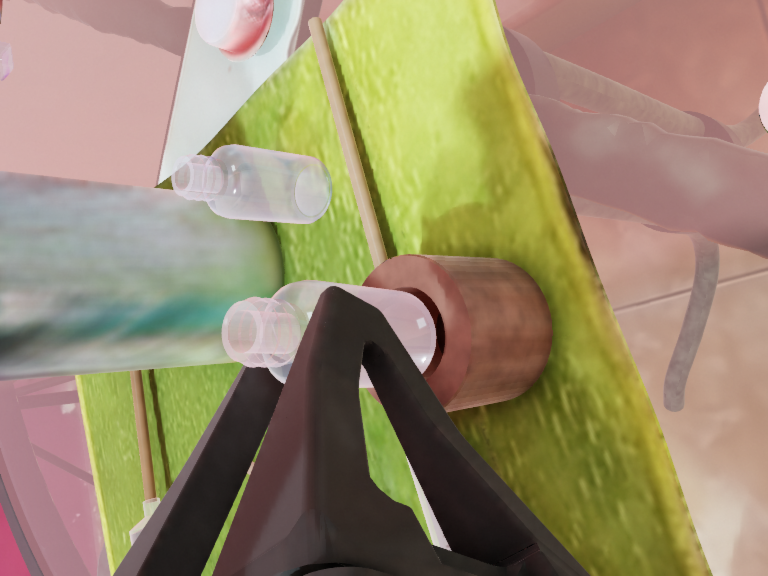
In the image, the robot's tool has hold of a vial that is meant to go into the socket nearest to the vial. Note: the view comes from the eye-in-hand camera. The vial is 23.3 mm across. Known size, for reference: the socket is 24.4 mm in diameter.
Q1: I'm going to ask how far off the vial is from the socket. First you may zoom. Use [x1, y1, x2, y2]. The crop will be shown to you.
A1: [100, 190, 440, 530]
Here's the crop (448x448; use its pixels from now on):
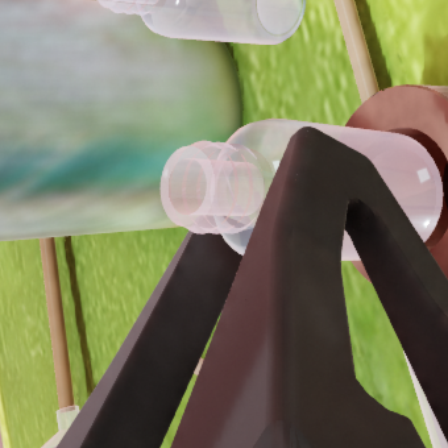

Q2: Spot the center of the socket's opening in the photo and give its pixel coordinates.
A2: (403, 191)

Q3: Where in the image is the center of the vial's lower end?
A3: (396, 196)

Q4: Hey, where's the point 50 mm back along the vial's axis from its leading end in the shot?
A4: (197, 186)

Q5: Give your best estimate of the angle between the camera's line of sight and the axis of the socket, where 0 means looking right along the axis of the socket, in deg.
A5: 41.0 degrees

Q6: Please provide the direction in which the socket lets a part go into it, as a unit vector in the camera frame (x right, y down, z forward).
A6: [0.68, 0.00, 0.74]

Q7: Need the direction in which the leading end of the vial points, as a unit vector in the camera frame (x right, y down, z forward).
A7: [0.61, 0.08, 0.79]

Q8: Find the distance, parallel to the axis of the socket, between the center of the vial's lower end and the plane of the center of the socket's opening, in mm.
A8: 1.6 mm

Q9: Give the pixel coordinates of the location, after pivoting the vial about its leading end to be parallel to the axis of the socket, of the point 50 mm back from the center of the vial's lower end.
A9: (179, 212)

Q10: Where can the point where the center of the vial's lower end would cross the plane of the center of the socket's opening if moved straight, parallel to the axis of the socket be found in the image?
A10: (402, 195)

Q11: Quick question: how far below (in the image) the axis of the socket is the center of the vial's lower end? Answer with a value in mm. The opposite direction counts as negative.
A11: 0.7

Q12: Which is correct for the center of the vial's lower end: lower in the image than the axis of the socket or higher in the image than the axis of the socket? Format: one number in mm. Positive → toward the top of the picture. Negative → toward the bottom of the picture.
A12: -0.7

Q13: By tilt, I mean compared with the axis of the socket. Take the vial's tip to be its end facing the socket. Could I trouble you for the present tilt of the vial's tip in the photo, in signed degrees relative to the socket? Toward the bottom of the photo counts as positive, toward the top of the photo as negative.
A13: +4.1°

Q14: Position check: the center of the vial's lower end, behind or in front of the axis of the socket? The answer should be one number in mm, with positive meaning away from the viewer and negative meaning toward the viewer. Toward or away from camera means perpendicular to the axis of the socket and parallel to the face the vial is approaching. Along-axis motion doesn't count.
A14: 0.4

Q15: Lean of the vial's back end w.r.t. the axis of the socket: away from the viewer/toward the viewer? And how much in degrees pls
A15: toward, 5.0 degrees

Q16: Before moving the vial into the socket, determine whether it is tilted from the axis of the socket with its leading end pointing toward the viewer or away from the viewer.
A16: away

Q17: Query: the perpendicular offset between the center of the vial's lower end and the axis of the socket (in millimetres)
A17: 0.8 mm
